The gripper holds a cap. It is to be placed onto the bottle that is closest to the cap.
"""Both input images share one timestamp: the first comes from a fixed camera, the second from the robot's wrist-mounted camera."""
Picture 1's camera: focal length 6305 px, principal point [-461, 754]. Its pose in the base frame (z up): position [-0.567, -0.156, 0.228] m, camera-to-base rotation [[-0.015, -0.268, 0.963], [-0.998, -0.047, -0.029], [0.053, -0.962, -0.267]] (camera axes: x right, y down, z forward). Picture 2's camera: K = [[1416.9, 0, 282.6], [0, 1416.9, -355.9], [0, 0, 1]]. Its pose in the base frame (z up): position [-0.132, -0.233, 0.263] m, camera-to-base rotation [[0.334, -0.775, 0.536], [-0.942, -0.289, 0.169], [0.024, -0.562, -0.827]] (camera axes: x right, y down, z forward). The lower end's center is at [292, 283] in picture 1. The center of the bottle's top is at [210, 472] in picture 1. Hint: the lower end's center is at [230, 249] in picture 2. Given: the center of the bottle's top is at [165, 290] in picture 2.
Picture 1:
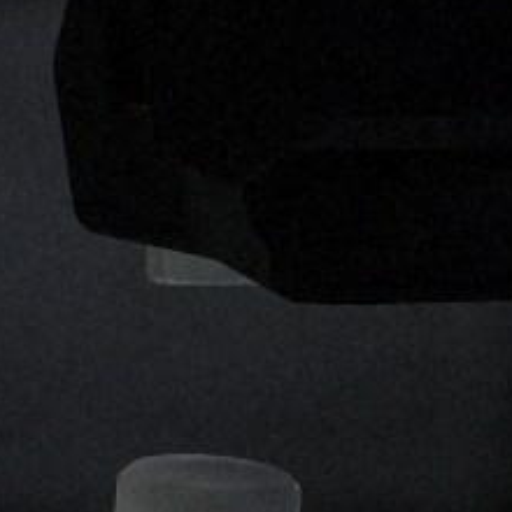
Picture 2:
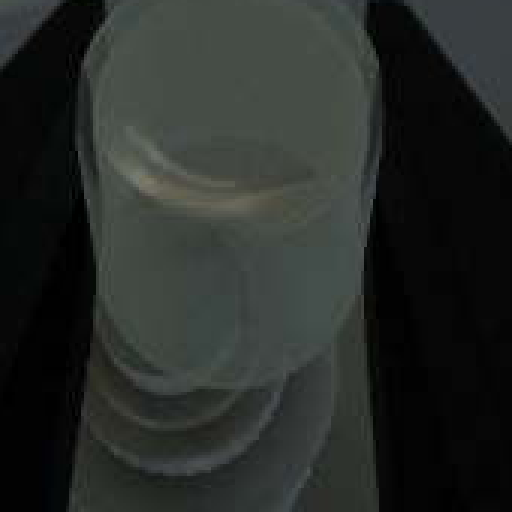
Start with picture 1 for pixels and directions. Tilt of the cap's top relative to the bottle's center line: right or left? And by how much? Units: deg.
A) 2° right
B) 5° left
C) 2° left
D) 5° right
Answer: B

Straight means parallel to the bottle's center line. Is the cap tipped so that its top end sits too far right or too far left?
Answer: left
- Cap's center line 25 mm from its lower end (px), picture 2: [231, 99]
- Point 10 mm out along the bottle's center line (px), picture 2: [160, 267]
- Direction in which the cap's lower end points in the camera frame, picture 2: [-0.03, 0.71, 0.70]

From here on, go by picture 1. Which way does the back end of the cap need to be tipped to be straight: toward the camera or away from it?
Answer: The back end needs to be tipped toward the camera.

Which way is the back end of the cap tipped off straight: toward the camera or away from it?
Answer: The back end is tipped away from the camera.

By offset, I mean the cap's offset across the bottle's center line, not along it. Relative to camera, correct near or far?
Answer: Near
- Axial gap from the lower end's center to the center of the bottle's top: 14 mm
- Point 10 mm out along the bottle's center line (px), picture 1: [221, 340]

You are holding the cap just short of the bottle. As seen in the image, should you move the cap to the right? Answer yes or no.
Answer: No

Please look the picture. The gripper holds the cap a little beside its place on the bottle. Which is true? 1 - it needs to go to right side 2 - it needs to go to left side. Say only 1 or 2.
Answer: 2
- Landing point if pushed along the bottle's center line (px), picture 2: [231, 282]
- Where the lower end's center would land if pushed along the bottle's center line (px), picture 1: [276, 468]
